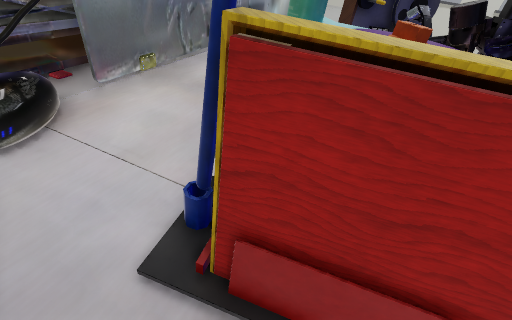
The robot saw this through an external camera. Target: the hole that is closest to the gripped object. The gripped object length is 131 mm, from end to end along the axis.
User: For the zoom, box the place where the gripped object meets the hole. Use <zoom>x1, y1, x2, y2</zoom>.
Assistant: <zoom>160, 120, 260, 220</zoom>
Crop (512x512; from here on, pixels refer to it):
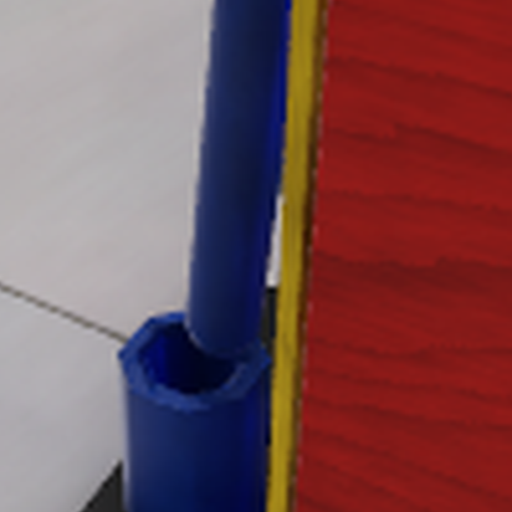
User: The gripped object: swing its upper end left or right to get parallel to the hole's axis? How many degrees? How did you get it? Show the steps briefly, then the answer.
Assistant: Lower end at [221, 337]
30 mm back along its center line: [243, 154]
If it were straight, that would be at [224, 143]
The difference has a component of 18.6 px right
At about 9.1 px/mm, that's 18.6 / 9.1 = 2.0 mm
Its upper end leans asin(2.0 / 30) = 4° that way, so its lower end points left
=> Left, 4 degrees
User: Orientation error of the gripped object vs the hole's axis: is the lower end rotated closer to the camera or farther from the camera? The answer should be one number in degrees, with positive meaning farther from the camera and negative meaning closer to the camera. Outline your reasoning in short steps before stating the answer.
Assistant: Lower end at [221, 337]
30 mm back along its center line: [243, 154]
If it were straight, that would be at [224, 143]
The difference has a component of 9.9 px closer to the camera
At about 5.17 px/mm, that's 9.9 / 5.17 = 1.9 mm
Its upper end leans asin(1.9 / 30) = 4° that way, so its lower end points farther from the camera
=> 4
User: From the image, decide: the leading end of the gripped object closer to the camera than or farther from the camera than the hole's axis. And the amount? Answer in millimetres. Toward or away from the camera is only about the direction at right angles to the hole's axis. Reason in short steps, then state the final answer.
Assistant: Lower end at [221, 337], hole at [194, 355]
Gap along the axis ≈ 3.9 mm
Pushed straight in, it lands at [221, 359]
Its miss has a component of 4.9 px closer to the camera
Scale that way ≈ 5.5 px/mm
Offset = 4.9 / 5.5 = 0.9 mm
=> Closer, 0.9 mm
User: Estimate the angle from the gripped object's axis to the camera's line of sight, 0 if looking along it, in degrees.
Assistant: 43 degrees
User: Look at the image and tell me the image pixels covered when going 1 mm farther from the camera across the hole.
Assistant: 5.5
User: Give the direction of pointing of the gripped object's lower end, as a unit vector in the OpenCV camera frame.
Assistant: [-0.21, 0.75, 0.63]
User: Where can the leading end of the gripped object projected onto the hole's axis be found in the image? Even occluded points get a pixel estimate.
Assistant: [194, 333]
